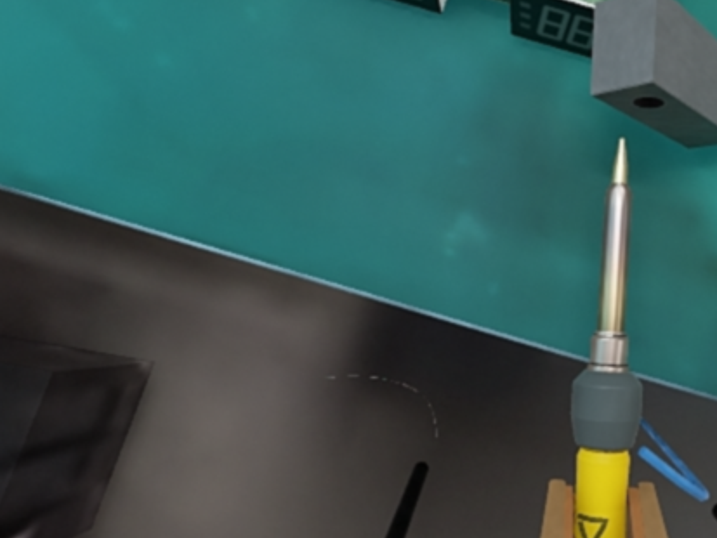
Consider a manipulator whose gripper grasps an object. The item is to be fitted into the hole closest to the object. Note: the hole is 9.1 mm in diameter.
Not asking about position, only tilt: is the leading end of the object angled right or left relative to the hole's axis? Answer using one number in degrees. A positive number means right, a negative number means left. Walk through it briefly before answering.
Leading end at (622, 137)
50 mm back along its center line: (611, 310)
If it were straight, that would be at (614, 310)
The difference has a component of 2.4 px left
At about 3.54 px/mm, that's 2.4 / 3.54 = 0.7 mm
Its back end leans asin(0.7 / 50) = 1° that way, so its leading end points right
Answer: +1
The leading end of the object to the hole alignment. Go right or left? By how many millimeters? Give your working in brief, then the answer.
Leading end at (622, 137), hole at (648, 102)
Gap along the axis ≈ 10.5 mm
Pushed straight in, it lands at (623, 102)
Its miss has a component of 24.9 px left
Scale that way ≈ 3.45 px/mm
Offset = 24.9 / 3.45 = 7.2 mm
Answer: Right, 7.2 mm
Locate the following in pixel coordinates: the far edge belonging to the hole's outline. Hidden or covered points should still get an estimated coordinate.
(648, 108)
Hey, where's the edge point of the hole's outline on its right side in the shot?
(664, 103)
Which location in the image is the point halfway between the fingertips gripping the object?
(600, 501)
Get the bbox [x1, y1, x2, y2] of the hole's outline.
[632, 97, 664, 108]
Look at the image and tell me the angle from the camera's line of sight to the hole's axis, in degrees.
70°
